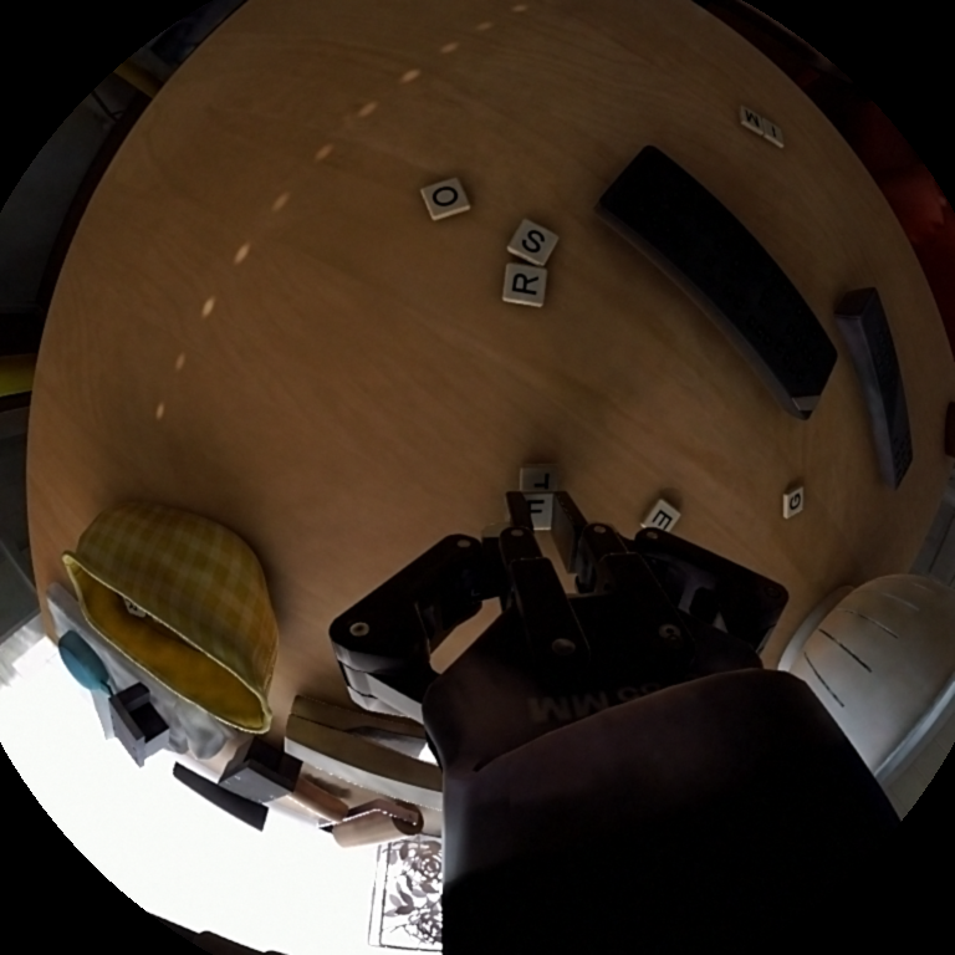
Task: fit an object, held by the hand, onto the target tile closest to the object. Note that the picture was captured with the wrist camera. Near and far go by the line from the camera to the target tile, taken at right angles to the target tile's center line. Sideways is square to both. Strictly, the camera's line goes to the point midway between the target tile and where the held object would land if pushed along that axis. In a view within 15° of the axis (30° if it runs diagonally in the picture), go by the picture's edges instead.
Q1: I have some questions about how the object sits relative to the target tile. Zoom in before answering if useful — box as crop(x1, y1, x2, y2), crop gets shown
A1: crop(440, 440, 580, 580)
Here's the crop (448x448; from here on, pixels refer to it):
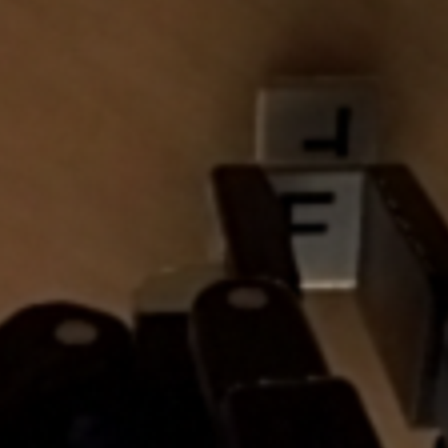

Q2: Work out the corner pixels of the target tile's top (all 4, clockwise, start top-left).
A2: (261, 82), (386, 81), (379, 201), (257, 205)

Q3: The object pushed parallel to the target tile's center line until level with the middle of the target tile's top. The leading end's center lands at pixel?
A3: (293, 203)

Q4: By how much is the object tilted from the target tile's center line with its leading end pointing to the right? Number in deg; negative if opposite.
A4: 0

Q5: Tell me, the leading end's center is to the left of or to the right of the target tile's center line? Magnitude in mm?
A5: left, 8 mm

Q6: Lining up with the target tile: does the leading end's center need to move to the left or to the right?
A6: right

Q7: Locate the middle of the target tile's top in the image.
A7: (322, 143)

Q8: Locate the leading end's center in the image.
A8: (301, 219)

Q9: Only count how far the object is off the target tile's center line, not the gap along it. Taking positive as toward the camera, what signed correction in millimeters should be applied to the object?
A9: +6 mm

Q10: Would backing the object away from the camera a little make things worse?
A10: Yes

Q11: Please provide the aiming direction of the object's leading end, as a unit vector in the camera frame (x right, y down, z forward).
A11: [-0.04, -0.28, 0.96]

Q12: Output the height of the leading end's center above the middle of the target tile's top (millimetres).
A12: 7 mm
